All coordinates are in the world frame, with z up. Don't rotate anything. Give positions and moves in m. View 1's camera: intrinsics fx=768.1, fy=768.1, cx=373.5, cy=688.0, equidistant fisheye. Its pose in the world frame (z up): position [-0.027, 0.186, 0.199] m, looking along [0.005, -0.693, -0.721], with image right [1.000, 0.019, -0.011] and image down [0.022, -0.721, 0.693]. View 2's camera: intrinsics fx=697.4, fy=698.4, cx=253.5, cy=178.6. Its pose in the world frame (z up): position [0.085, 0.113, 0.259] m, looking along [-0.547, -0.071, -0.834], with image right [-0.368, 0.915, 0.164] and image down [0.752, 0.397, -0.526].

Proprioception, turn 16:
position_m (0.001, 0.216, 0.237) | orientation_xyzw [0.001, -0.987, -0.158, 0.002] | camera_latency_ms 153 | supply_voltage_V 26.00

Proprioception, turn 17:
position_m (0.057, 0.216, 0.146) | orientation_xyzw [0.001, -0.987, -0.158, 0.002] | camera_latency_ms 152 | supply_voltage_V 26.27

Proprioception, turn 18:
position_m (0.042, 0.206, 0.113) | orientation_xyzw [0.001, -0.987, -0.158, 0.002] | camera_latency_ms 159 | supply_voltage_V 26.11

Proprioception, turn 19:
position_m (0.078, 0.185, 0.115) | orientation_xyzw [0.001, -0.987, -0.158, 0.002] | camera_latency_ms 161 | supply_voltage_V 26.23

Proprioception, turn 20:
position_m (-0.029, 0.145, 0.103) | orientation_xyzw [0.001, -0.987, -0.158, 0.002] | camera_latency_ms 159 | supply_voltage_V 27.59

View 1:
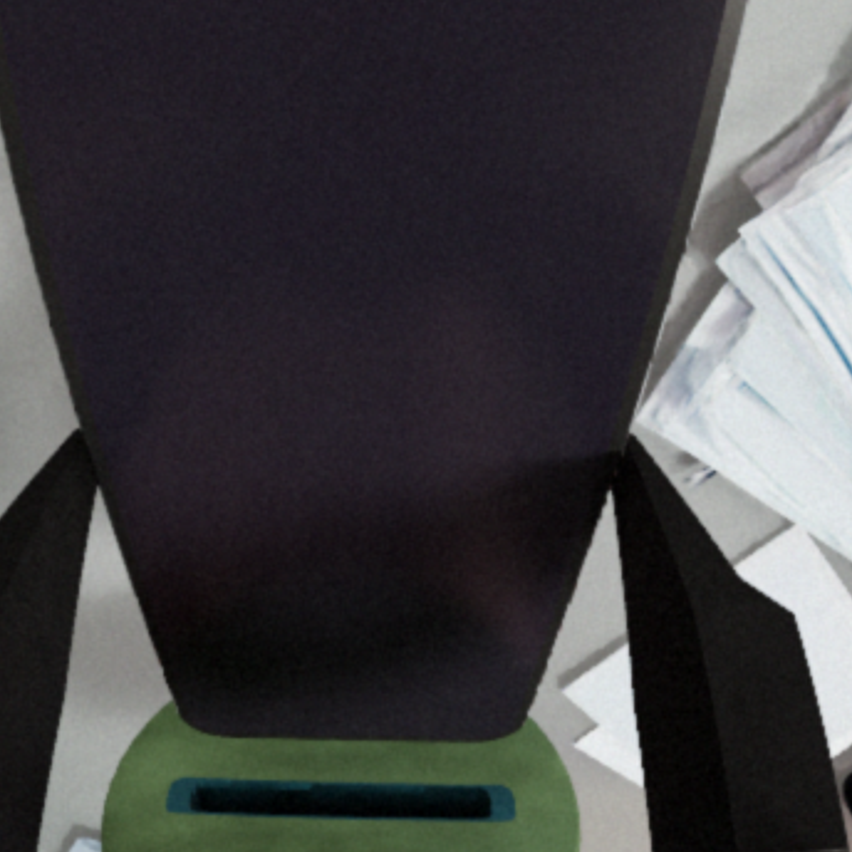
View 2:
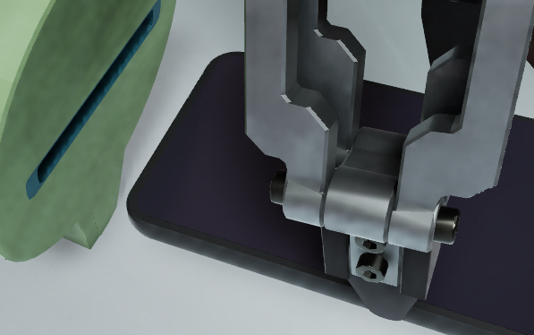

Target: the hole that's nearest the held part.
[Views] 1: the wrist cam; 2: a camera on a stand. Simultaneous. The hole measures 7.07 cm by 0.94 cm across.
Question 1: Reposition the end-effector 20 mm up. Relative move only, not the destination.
(0.000, 0.000, 0.020)
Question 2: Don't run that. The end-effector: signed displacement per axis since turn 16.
(-0.030, -0.071, -0.134)
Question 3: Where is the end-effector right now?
(-0.029, 0.145, 0.103)
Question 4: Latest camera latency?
159 ms
